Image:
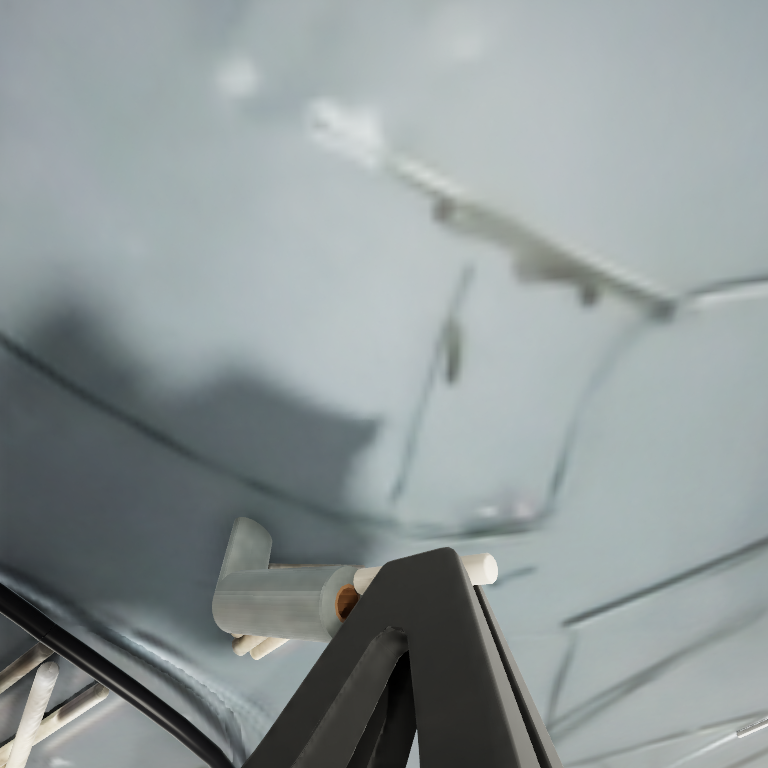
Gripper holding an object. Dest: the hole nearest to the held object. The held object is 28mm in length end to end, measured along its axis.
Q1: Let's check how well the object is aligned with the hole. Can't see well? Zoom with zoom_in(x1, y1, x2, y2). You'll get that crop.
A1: zoom_in(300, 480, 490, 670)
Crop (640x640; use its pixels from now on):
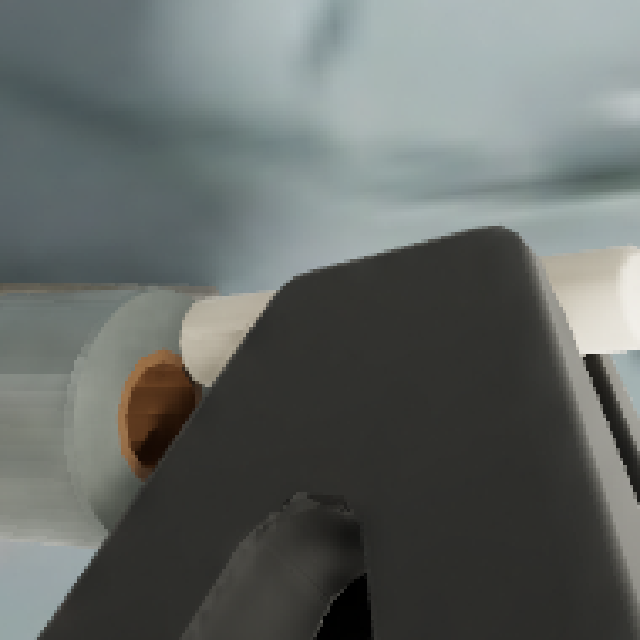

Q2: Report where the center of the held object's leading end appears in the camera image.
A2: [201, 342]

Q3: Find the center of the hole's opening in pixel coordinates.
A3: [162, 416]

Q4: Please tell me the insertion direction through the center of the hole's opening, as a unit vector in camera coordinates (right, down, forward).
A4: [-0.75, 0.27, 0.60]

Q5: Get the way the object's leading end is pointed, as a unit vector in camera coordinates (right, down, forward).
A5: [-0.78, 0.31, 0.54]

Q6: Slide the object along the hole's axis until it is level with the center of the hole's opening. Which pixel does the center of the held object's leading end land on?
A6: [165, 343]

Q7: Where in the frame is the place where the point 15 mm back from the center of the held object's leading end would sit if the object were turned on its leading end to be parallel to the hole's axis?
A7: [412, 339]

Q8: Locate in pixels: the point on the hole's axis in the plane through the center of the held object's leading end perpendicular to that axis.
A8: [199, 417]

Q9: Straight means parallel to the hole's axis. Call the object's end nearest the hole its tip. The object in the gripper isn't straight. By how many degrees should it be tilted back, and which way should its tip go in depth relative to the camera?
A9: 3°, tip away from the camera

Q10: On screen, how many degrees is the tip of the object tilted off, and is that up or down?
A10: 4°, down

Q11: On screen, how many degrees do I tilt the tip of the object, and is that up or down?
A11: 4°, up
